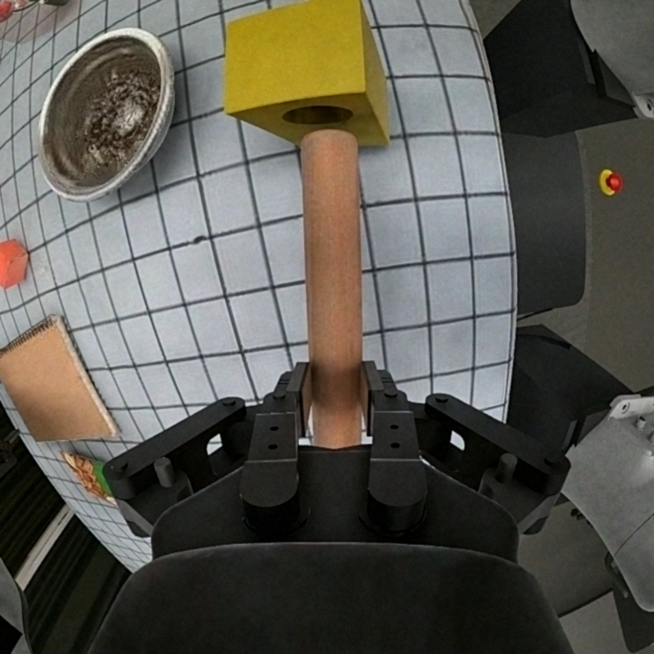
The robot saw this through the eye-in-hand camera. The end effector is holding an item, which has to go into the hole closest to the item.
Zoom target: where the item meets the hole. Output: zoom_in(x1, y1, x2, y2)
zoom_in(190, 50, 440, 300)
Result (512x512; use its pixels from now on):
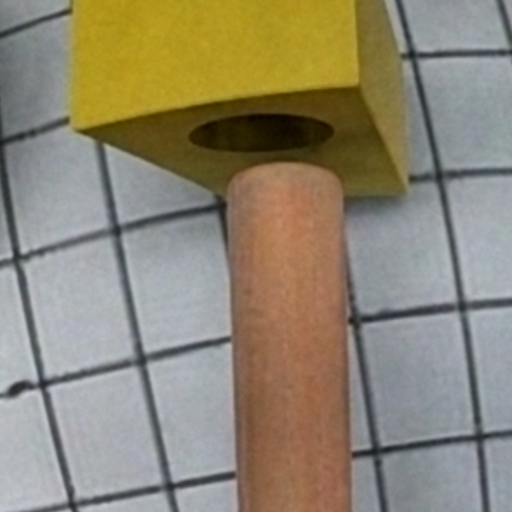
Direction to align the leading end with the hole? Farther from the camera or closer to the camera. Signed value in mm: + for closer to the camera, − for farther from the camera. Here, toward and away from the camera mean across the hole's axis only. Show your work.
Leading end at (283, 177), hole at (261, 134)
Gap along the axis ≈ 8.1 mm
Pushed straight in, it lands at (282, 146)
Its miss has a component of 12.3 px farther from the camera
Scale that way ≈ 1.16 px/mm
Offset = 12.3 / 1.16 = 10.6 mm
=> 10.6
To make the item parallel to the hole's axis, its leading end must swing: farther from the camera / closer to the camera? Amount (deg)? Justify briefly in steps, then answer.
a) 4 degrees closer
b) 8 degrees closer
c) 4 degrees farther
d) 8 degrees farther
If it were straight, the item would be seen about 76° from end-on
It's seen about 68° from end-on
Its rear end leans 76 - 68 = 8° closer to the camera, so its leading end points farther from the camera
=> b
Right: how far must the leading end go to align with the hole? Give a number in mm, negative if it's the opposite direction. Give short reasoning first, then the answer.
Leading end at (283, 177), hole at (261, 134)
Gap along the axis ≈ 8.1 mm
Pushed straight in, it lands at (282, 146)
Its miss has a component of 21.0 px right
Scale that way ≈ 4.32 px/mm
Offset = 21.0 / 4.32 = 4.9 mm
=> -4.9
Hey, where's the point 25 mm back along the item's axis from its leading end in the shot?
(286, 273)
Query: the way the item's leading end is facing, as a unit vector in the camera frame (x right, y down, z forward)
[-0.03, -0.98, -0.22]
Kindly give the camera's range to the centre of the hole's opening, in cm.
15.7 cm
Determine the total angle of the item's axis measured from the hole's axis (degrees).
8
